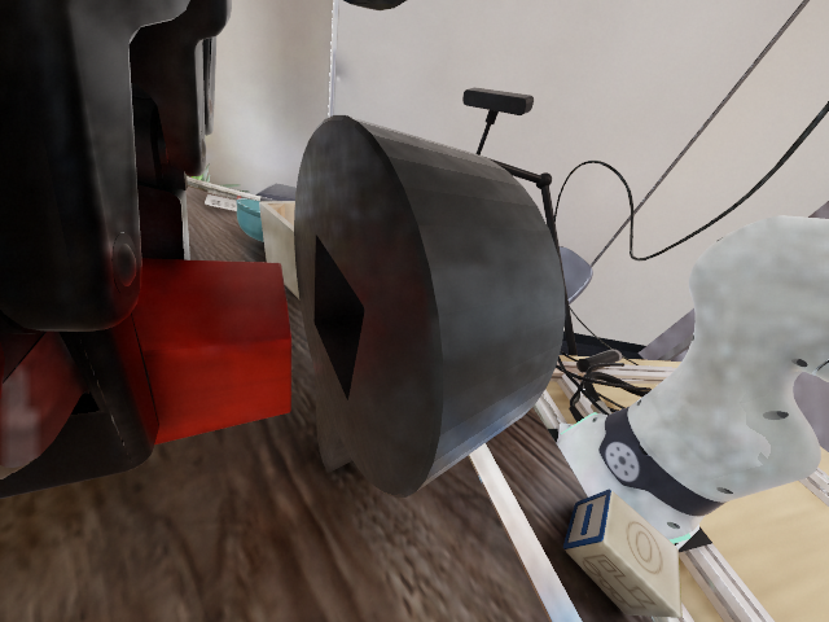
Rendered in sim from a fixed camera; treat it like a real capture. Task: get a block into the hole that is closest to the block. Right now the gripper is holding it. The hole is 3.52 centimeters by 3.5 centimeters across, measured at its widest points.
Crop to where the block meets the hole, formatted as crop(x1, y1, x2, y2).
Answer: crop(90, 160, 450, 520)
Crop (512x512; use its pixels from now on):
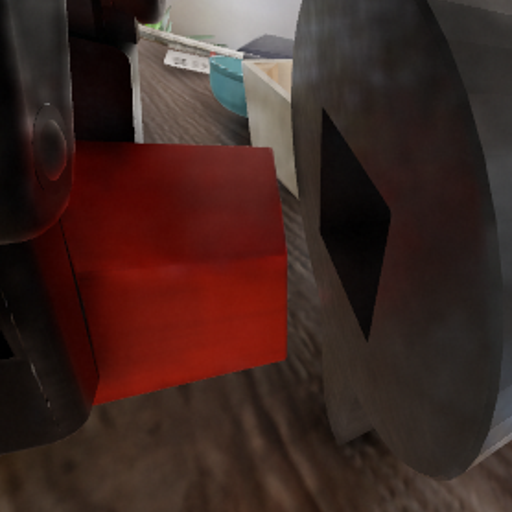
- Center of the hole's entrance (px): (345, 225)
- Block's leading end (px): (280, 251)
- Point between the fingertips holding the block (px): (33, 306)
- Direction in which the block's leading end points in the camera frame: [0.86, -0.06, 0.51]
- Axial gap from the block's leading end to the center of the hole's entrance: 11.9 mm
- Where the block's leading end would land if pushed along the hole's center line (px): (344, 239)

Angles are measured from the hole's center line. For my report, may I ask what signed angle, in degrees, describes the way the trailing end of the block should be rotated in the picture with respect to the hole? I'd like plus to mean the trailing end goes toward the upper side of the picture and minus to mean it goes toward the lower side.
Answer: -6°

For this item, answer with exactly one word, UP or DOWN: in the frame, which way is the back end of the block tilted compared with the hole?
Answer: UP

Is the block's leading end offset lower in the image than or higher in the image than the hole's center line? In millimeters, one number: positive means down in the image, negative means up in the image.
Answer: 2.9

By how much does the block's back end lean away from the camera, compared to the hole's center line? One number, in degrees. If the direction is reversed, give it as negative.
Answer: 3

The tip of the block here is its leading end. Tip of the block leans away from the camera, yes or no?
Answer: No

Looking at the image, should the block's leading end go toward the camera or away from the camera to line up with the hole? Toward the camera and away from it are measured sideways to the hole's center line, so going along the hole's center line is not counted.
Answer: Toward
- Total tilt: 7°
